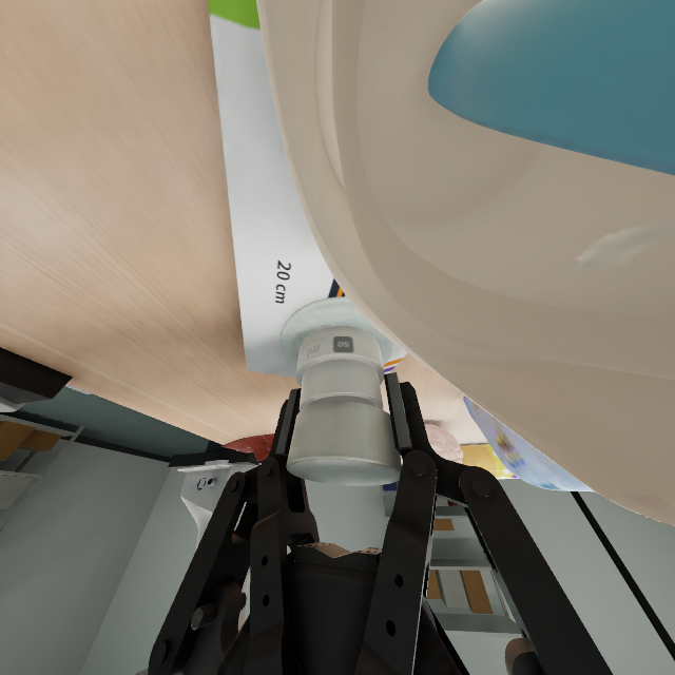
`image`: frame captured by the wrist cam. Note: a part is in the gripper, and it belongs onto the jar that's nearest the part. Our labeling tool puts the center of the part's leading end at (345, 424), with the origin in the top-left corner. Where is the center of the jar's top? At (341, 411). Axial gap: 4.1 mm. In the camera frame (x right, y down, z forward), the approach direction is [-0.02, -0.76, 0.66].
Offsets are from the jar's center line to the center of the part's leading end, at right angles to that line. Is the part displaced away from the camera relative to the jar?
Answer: Yes

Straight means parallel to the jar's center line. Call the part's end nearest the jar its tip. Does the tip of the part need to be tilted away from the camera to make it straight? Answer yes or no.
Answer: no

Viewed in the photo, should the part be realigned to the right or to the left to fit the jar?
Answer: Left

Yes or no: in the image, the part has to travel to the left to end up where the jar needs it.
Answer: Yes

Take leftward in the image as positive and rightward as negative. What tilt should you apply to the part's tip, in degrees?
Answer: 4.5°
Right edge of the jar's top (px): (383, 410)
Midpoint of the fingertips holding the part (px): (345, 392)
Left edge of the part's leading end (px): (297, 422)
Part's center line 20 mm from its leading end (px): (343, 467)
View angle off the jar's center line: 69.3°
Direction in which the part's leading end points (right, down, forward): [0.06, -0.71, 0.71]
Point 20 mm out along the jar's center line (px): (342, 454)
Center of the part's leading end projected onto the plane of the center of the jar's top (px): (344, 417)
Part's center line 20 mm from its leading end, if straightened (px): (347, 468)
